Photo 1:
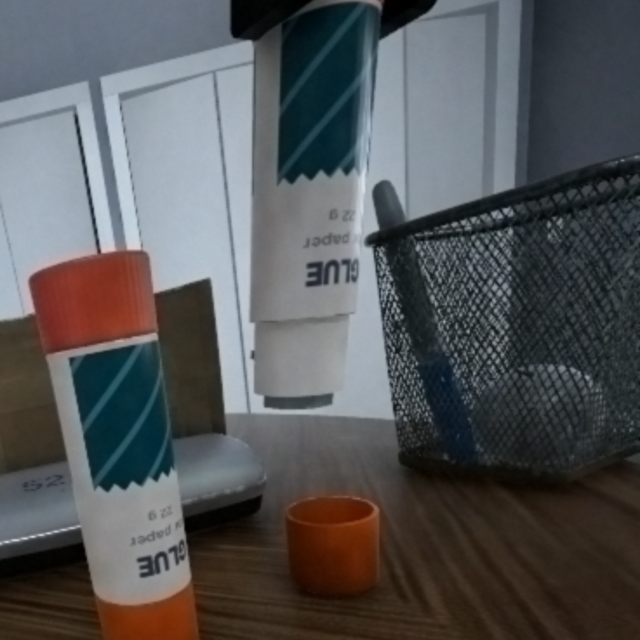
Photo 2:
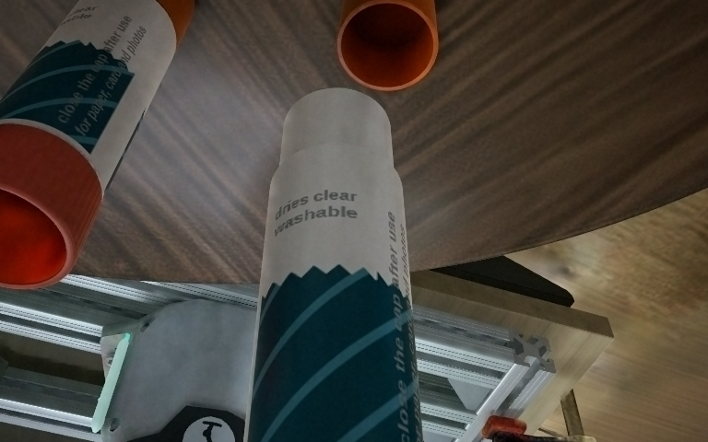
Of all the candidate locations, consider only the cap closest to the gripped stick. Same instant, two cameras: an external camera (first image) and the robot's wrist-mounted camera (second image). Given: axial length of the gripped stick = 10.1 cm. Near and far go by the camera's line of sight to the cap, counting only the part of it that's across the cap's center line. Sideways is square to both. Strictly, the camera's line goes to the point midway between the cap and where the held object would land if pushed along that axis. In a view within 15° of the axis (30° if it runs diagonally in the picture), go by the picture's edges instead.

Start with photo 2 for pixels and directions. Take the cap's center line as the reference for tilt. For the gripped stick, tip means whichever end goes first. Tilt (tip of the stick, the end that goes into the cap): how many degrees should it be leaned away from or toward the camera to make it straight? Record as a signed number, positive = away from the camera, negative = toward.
4°
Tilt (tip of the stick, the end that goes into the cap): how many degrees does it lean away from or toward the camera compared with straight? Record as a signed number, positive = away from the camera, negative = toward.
-4°
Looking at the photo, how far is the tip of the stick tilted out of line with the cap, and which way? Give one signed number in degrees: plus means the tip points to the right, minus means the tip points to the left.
-4°
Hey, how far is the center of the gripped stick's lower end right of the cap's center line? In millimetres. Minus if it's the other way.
-10.4
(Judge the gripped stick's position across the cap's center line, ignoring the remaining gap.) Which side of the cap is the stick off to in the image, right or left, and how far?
Left, 10.4 mm
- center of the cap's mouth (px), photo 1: [329, 509]
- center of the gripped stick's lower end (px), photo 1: [296, 403]
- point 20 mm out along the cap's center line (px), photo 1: [326, 448]
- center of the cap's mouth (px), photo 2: [387, 46]
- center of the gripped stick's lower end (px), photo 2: [337, 120]
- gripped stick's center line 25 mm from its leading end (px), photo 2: [336, 200]
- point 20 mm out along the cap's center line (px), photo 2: [385, 87]
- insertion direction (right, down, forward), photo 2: [0.05, -0.66, 0.75]
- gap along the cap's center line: 35.6 mm
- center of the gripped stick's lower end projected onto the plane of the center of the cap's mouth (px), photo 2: [346, 43]
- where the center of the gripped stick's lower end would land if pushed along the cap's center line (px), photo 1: [303, 519]
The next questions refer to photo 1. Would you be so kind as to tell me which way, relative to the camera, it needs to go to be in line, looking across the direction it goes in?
Away from the camera
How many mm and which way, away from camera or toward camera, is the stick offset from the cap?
7.3 mm toward the camera.
